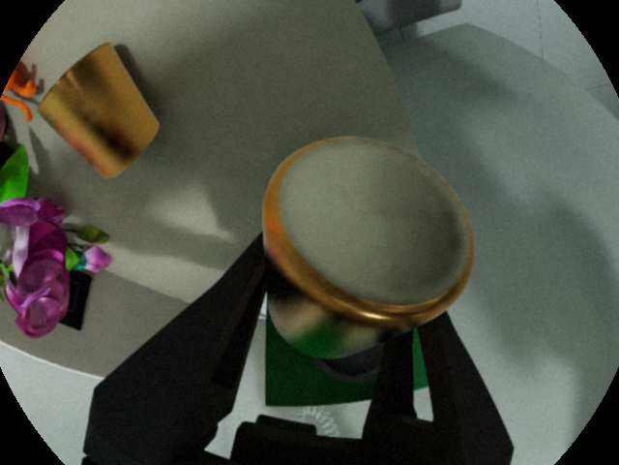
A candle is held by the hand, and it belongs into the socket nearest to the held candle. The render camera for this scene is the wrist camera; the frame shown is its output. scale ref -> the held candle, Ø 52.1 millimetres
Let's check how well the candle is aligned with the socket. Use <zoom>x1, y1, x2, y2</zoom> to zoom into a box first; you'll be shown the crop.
<zoom>170, 100, 500, 430</zoom>
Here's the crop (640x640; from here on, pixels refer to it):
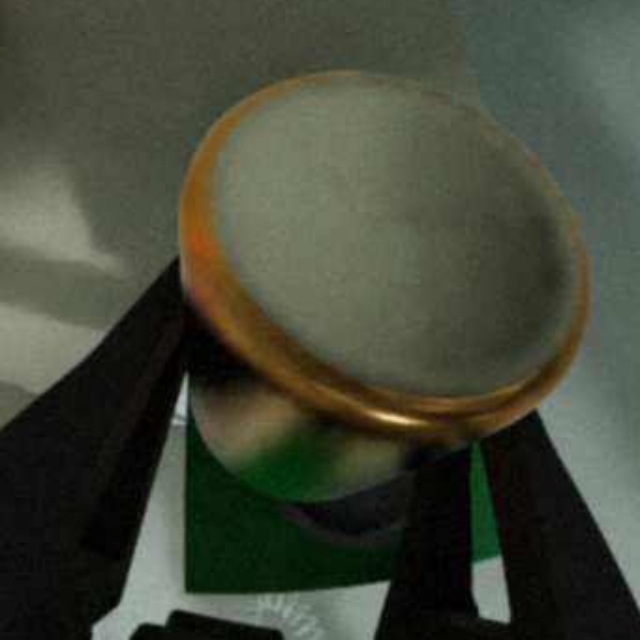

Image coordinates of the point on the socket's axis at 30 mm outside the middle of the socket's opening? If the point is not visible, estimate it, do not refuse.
x=407, y=419

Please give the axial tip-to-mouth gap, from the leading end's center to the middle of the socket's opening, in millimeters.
31.1 mm

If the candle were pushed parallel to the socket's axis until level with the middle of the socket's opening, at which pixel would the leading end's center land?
x=287, y=415

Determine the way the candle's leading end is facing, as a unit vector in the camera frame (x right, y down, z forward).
[-0.10, 0.54, 0.84]

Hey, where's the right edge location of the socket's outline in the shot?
x=449, y=438

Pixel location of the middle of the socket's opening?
x=366, y=443

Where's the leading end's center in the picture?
x=309, y=383

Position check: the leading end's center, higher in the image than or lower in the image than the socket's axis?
Higher

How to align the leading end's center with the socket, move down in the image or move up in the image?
Down
